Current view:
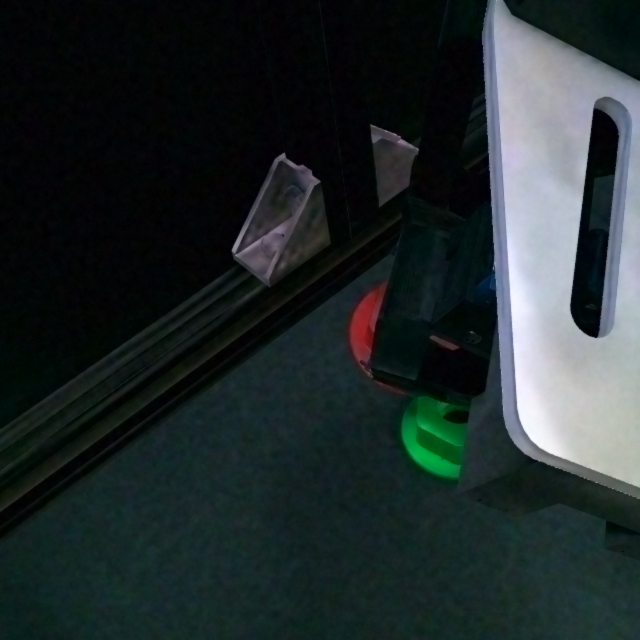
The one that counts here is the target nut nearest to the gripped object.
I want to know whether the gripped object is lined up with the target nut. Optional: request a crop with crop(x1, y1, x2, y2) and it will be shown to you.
crop(280, 200, 590, 510)
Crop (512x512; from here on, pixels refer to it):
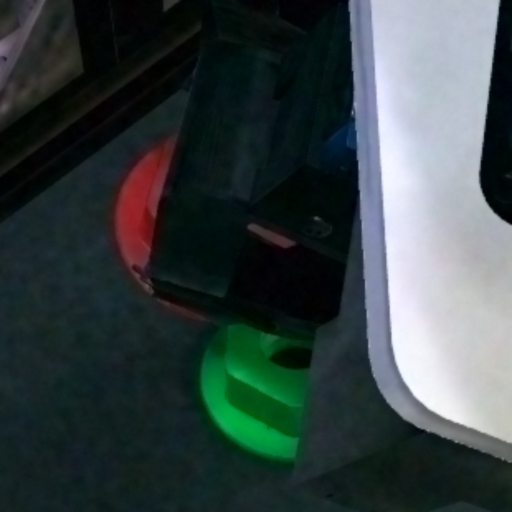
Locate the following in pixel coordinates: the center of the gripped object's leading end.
(219, 227)
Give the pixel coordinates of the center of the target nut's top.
(296, 338)
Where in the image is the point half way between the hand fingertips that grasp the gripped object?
(193, 201)
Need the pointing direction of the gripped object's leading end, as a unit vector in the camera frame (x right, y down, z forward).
[-0.03, 0.47, 0.88]
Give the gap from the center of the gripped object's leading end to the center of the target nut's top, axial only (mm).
23.1
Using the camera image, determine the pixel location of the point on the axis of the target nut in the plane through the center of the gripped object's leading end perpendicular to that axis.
(294, 254)
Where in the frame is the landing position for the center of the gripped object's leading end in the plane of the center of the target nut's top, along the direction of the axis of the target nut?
(226, 311)
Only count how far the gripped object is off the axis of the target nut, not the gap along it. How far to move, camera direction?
6.2 mm toward the camera.
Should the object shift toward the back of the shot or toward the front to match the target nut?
Toward the front
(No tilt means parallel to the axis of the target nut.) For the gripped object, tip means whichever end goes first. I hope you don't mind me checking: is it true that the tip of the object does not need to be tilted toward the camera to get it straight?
No
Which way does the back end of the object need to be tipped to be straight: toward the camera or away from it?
The back end needs to be tipped away from the camera.
